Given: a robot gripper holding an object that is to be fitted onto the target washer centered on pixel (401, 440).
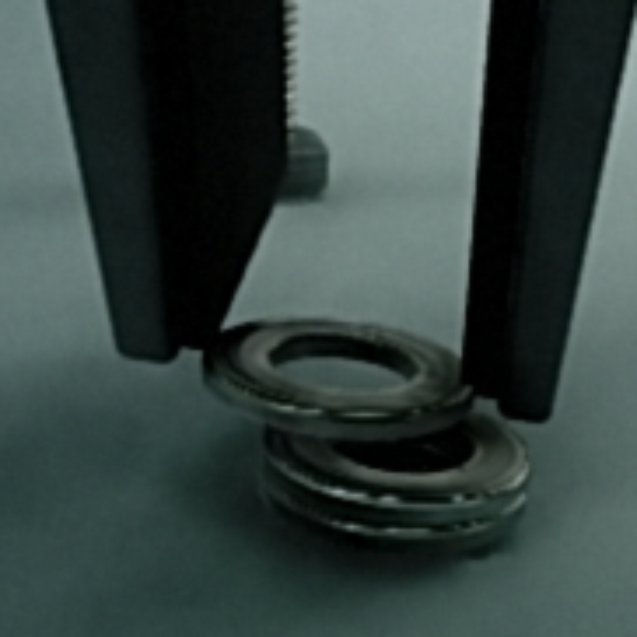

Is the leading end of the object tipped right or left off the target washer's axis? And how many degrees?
0°
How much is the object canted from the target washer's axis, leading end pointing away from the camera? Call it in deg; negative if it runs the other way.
0
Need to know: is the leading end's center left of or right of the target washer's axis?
left
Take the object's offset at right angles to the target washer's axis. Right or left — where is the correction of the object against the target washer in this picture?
Right
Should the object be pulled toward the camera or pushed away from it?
pulled
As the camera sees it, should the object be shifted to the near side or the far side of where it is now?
the near side
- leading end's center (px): [342, 385]
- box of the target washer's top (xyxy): [261, 388, 532, 500]
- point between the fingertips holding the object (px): [371, 283]
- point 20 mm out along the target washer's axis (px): [419, 175]
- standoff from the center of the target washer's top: 2.1 mm
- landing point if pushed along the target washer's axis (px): [341, 410]
